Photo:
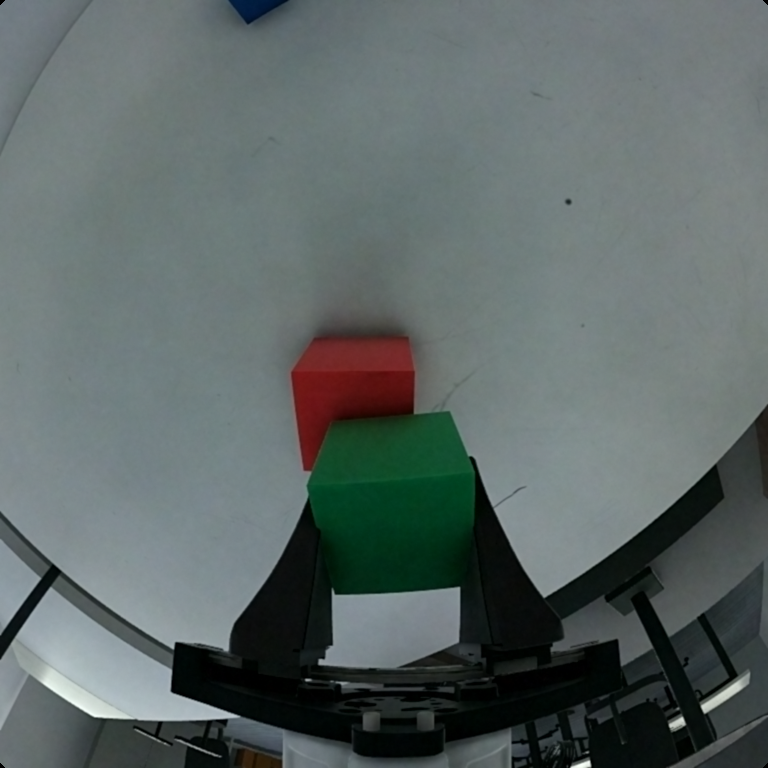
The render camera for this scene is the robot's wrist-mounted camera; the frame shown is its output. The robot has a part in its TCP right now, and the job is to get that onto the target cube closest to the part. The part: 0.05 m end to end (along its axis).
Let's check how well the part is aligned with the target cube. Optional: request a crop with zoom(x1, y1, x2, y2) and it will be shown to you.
zoom(220, 300, 550, 630)
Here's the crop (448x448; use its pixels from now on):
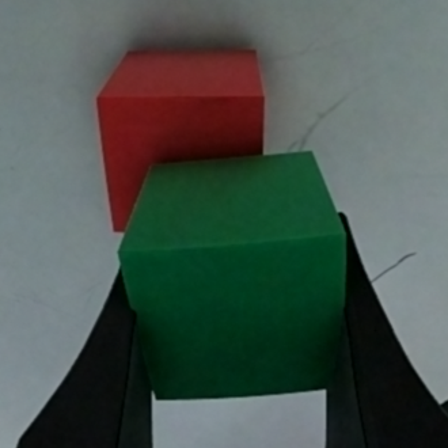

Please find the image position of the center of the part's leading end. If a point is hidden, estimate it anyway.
(238, 228)

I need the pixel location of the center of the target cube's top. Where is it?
(182, 171)

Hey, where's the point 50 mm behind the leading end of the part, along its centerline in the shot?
(240, 330)

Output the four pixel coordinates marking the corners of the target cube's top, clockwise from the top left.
(94, 96), (265, 95), (261, 235), (112, 233)

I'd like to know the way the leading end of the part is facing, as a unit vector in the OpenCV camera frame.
[0.02, -0.29, 0.96]

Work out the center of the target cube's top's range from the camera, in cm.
15.8 cm

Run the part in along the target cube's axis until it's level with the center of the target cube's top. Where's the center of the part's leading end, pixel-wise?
(238, 221)

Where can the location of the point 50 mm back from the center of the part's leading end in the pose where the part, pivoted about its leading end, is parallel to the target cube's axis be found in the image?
(240, 346)

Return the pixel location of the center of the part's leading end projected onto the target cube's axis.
(181, 177)

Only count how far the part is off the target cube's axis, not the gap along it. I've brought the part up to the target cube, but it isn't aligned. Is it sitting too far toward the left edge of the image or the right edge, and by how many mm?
The right edge, 19 mm

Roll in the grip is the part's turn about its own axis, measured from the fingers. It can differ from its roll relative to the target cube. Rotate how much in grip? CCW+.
-5°

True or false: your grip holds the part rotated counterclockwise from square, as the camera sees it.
True

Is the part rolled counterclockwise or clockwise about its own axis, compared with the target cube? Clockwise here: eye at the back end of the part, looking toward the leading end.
Counterclockwise

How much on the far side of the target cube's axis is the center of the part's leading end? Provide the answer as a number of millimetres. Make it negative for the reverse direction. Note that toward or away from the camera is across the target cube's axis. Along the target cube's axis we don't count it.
18

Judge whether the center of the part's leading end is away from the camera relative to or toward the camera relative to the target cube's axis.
Away

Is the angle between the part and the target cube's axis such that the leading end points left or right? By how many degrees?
Right, 1 degree

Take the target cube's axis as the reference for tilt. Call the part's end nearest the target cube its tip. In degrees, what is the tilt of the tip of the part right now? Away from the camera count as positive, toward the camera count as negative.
+6°
